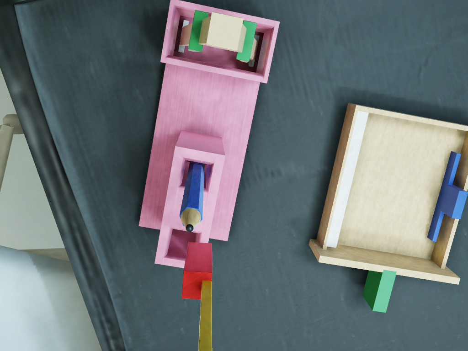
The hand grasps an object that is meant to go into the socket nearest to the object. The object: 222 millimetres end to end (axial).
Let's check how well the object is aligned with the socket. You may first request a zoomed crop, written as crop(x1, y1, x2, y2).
crop(150, 190, 260, 300)
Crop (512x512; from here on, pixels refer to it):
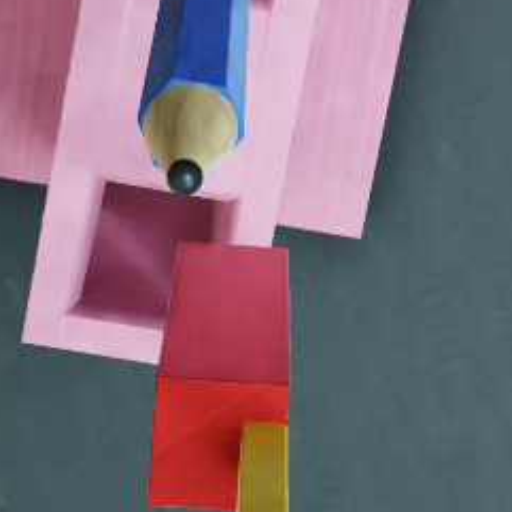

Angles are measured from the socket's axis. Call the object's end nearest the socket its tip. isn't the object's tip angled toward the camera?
no

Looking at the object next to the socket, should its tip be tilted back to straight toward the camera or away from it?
Its tip should be tilted back toward the camera.

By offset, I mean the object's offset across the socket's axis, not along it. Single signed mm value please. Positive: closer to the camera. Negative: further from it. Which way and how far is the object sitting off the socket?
4.9

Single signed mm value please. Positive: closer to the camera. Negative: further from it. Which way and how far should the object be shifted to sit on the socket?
-4.9

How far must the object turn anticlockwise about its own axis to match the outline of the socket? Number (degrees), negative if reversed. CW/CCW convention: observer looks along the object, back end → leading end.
-6

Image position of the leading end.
(230, 297)

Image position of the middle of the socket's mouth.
(153, 255)

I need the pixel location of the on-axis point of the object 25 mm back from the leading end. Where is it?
(225, 352)

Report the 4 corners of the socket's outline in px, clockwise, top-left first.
(92, 172), (239, 198), (212, 336), (67, 311)

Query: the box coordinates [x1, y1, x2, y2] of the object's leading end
[171, 240, 288, 354]

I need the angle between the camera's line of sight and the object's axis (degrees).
16

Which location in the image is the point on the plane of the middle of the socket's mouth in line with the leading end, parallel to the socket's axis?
(233, 230)
